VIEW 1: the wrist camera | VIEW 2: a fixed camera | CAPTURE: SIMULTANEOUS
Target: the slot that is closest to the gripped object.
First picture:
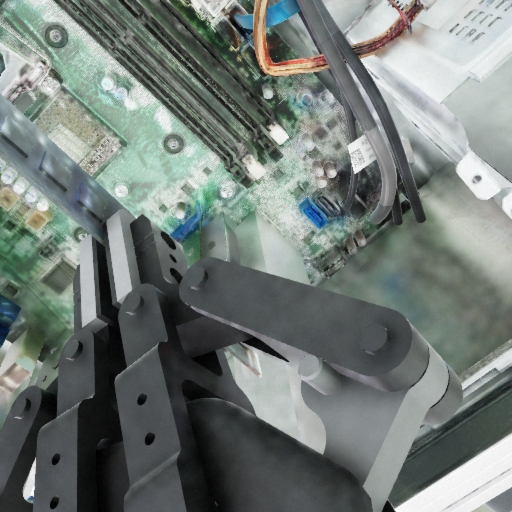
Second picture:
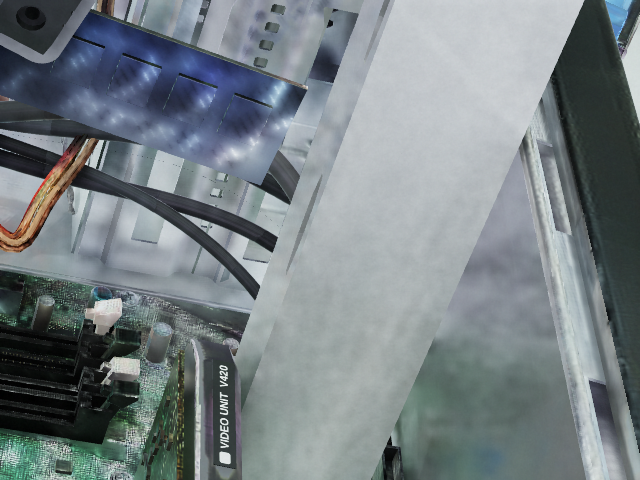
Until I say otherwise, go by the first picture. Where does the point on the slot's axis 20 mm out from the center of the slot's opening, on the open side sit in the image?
(209,326)

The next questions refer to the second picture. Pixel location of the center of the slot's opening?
(303,225)

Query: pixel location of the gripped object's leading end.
(283,136)

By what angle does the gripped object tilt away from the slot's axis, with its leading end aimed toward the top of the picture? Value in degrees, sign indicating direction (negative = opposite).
-8.0

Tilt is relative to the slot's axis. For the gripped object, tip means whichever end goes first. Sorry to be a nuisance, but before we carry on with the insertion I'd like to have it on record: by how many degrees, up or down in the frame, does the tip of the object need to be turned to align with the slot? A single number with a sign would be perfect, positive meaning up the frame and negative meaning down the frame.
+8.0°

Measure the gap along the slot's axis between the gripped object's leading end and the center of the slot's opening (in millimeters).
9 mm

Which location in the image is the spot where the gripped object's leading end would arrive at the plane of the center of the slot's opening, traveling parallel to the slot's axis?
(319,143)

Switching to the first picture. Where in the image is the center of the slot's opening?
(244,353)

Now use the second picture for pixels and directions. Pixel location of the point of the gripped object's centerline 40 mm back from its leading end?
(121,79)

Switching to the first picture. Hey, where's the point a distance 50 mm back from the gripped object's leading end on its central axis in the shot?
(162,267)

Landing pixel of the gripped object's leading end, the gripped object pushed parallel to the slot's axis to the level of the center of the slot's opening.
(270,360)

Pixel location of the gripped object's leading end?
(254,348)

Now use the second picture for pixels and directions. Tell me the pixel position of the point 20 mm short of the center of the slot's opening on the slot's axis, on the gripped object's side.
(221,209)

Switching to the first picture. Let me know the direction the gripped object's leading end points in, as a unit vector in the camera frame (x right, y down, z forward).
[0.60, 0.61, 0.51]
